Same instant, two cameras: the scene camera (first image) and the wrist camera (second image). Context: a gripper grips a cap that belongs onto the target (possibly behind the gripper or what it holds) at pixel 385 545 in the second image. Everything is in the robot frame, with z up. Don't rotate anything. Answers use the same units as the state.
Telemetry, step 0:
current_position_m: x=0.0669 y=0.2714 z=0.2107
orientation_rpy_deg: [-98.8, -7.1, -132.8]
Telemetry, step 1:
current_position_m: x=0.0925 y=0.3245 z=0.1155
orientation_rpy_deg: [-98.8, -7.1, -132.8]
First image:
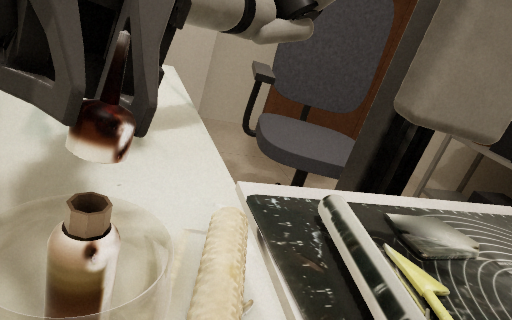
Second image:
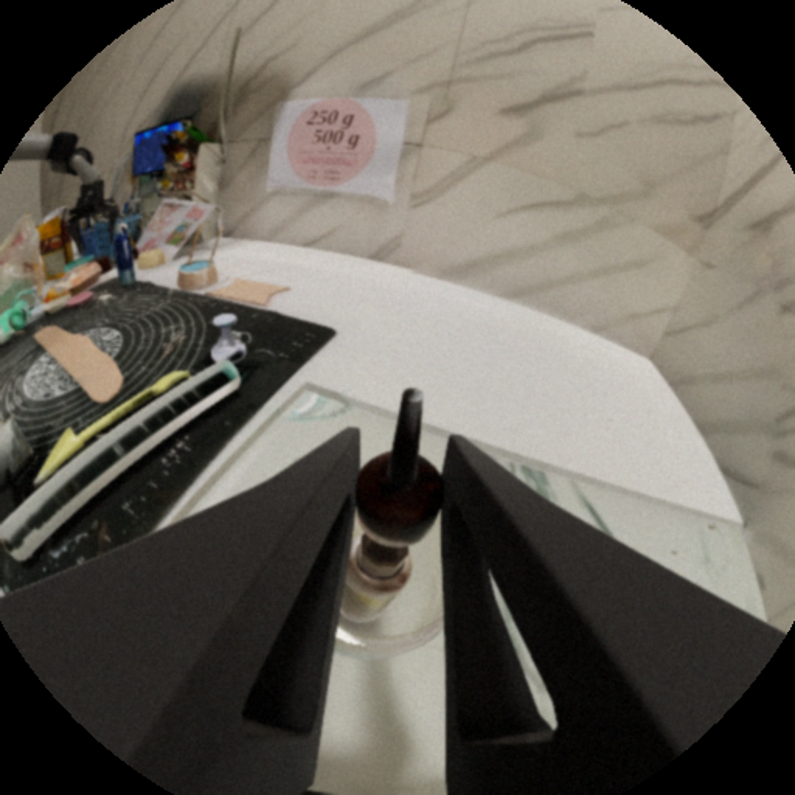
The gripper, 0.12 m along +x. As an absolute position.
x=0.2125 y=0.3245 z=0.1155

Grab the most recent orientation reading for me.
[-98.8, -7.1, -132.8]

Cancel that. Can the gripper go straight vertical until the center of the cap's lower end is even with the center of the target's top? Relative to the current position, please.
x=0.0000 y=0.0000 z=-0.0209

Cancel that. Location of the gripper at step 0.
x=0.0669 y=0.2714 z=0.2107
